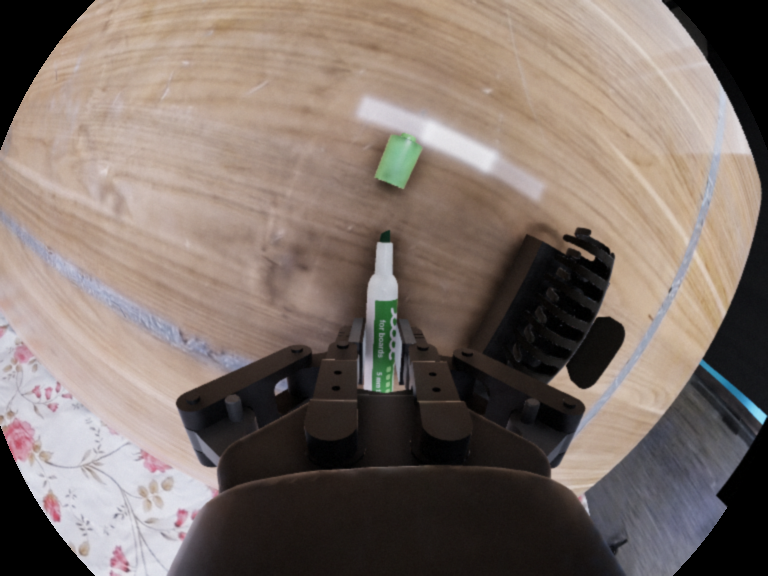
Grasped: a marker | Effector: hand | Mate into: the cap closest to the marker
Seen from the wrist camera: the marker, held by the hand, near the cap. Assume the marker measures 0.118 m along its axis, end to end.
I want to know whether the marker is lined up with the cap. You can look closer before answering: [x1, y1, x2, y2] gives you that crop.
[310, 160, 440, 290]
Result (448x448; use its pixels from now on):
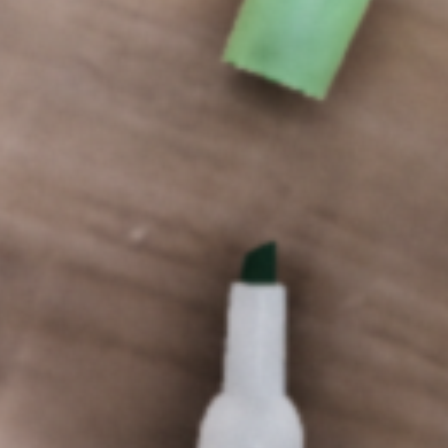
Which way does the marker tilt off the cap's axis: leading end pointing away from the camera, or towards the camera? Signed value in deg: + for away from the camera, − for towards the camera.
8
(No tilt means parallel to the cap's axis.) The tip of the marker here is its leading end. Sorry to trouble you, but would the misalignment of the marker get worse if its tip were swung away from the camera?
Yes
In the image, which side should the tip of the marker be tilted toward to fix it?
Right
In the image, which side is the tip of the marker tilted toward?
Left
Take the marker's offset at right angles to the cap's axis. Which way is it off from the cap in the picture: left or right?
Right
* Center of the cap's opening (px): (272, 79)
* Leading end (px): (265, 240)
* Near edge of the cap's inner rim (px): (271, 79)
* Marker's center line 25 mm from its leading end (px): (258, 407)
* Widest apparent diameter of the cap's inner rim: 66 px
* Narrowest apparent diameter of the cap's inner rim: 1 px
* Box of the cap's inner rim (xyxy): [241, 67, 302, 92]
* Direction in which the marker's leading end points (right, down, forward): [0.04, -0.97, -0.23]
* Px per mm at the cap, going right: 7.0
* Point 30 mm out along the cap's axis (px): (195, 267)
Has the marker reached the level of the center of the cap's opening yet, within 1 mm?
No
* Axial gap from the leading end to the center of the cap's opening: 22.3 mm
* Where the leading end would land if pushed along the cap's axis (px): (324, 101)
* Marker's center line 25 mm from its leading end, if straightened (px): (204, 390)
